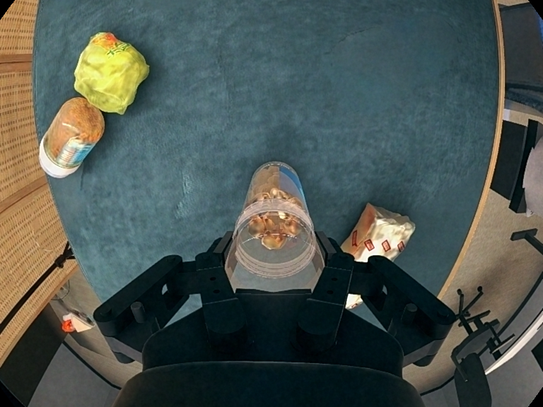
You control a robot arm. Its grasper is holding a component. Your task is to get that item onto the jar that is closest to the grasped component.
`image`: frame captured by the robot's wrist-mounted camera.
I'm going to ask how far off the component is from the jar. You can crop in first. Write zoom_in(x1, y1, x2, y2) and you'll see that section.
zoom_in(210, 160, 360, 310)
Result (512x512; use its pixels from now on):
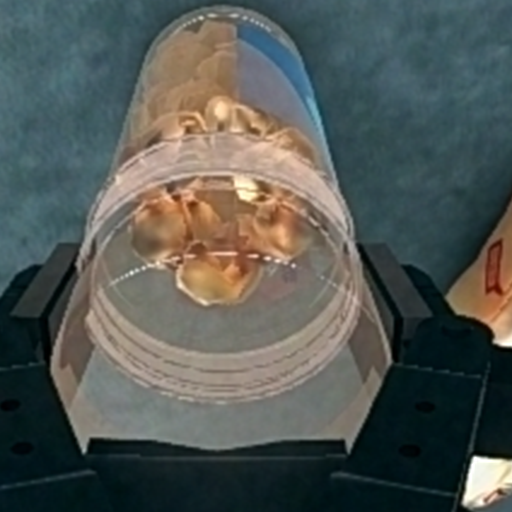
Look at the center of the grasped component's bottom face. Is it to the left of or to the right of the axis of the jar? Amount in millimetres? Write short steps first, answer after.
Leading end at (221, 346), jar at (218, 299)
Gap along the axis ≈ 13.3 mm
Pushed straight on, it lands at (222, 301)
Its miss has a component of 3.4 px right
Scale that way ≈ 5.36 px/mm
Offset = 3.4 / 5.36 = 0.6 mm
=> Right, 0.6 mm
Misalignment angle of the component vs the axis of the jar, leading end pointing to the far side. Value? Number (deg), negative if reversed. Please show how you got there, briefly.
If it were straight, the component would be seen about 40° from end-on
It's seen about 35° from end-on
Its rear end leans 40 - 35 = 5° to the near side, so its leading end points to the far side
=> 5
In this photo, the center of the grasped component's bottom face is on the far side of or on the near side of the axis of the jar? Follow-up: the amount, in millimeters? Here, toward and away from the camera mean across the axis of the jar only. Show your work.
Leading end at (221, 346), jar at (218, 299)
Gap along the axis ≈ 13.3 mm
Pushed straight on, it lands at (222, 301)
Its miss has a component of 1.4 px to the far side
Scale that way ≈ 4.25 px/mm
Offset = 1.4 / 4.25 = 0.3 mm
=> Far side, 0.3 mm
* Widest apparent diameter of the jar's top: 293 px
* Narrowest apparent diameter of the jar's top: 234 px
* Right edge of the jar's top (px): (365, 300)
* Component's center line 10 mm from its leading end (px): (221, 381)
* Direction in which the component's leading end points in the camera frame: [0.01, -0.34, 0.94]
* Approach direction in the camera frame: [0.02, -0.43, 0.90]
